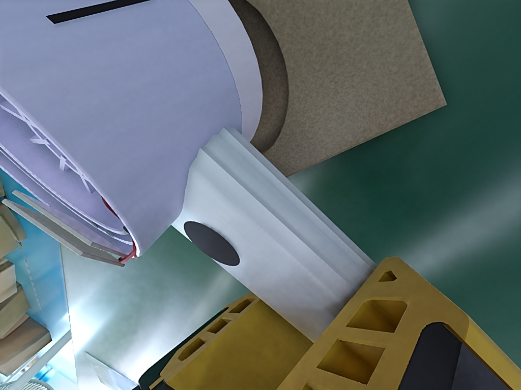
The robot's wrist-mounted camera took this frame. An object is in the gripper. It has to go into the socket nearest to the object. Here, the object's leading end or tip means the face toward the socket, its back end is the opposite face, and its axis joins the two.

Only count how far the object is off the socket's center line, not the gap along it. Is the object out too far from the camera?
No

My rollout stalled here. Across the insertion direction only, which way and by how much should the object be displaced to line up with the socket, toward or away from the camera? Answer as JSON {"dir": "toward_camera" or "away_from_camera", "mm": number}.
{"dir": "away_from_camera", "mm": 1.9}

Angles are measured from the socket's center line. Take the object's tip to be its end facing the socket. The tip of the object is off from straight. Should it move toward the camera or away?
away

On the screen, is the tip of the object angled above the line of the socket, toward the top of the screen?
Yes

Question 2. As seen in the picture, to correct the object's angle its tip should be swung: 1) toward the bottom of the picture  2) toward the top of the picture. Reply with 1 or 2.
1

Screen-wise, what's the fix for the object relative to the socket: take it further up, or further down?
Take it further down on the screen.

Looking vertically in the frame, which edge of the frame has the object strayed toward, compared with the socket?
The top edge
